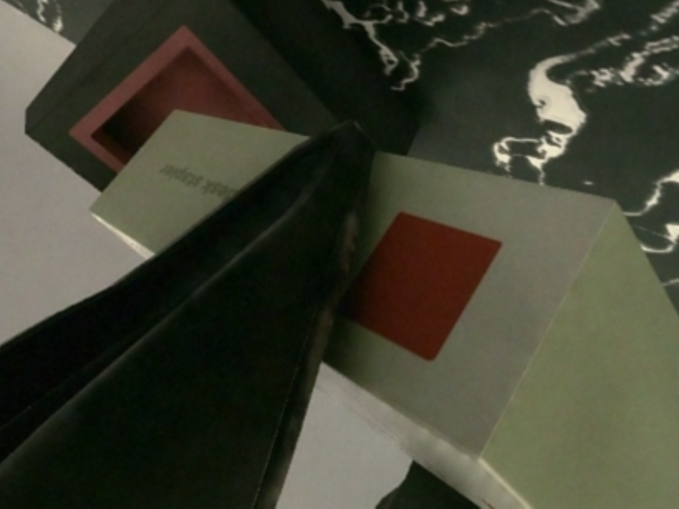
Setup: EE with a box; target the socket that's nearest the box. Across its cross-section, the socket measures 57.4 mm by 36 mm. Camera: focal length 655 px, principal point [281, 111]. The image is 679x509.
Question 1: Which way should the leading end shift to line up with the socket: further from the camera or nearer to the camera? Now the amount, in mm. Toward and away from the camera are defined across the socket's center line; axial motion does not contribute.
nearer, 4.1 mm
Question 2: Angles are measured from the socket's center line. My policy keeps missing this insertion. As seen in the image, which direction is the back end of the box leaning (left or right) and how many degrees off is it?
Right, 21 degrees
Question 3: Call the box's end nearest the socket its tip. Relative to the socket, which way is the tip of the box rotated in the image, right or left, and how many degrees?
Left, 21 degrees
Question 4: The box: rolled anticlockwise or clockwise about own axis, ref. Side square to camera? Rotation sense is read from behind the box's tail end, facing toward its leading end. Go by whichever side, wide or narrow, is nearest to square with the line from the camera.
clockwise
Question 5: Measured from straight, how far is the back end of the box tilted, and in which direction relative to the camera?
9°, toward the camera
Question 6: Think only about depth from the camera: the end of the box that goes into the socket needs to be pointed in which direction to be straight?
Toward the camera
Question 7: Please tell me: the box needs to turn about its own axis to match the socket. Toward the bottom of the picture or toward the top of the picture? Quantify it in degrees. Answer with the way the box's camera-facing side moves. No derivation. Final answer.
down, 3°
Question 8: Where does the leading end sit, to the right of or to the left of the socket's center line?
left
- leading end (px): [201, 222]
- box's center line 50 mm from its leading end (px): [322, 281]
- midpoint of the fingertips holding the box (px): [390, 282]
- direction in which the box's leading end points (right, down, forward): [-0.57, -0.09, 0.81]
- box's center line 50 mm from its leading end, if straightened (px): [258, 359]
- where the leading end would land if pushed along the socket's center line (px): [183, 179]
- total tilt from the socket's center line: 22°
